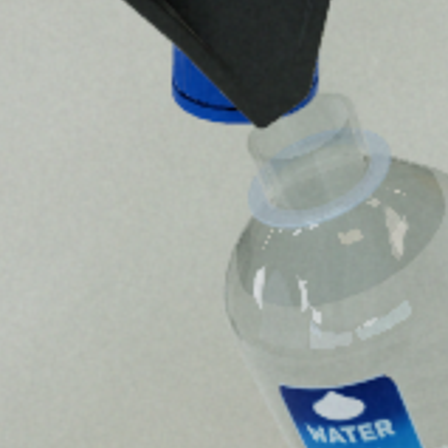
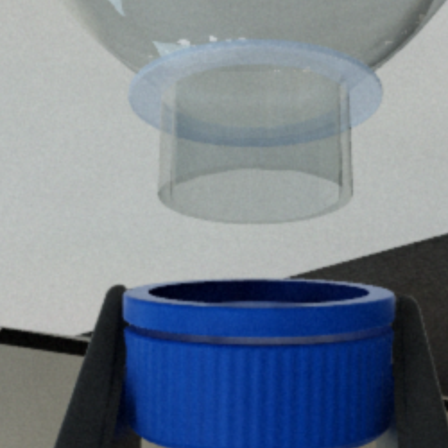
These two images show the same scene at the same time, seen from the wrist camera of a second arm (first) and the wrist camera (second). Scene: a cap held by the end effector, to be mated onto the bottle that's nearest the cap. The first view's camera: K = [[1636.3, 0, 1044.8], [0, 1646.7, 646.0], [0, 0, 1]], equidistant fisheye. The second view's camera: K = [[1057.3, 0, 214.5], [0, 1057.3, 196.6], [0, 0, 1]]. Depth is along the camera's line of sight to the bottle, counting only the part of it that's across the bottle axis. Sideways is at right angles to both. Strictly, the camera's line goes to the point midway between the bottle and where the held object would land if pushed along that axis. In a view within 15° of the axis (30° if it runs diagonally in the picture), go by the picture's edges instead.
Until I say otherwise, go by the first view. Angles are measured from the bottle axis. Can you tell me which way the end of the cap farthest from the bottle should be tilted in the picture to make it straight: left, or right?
Left

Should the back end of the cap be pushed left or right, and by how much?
Left, 19°
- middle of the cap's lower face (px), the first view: (245, 87)
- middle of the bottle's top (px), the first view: (300, 127)
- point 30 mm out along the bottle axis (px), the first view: (257, 5)
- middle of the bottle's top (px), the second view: (255, 196)
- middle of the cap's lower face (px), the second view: (258, 291)
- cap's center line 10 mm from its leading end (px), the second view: (258, 380)
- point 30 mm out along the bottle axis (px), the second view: (256, 446)
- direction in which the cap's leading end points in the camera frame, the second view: [0.00, -1.00, -0.02]
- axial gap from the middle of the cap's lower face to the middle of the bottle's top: 14 mm
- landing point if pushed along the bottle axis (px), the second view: (257, 176)
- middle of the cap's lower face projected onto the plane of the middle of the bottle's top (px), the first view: (265, 140)

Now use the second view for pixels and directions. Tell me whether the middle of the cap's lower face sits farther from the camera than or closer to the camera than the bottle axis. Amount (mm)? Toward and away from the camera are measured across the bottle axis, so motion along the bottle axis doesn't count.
8 mm closer

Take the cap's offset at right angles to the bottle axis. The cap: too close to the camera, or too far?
Too close
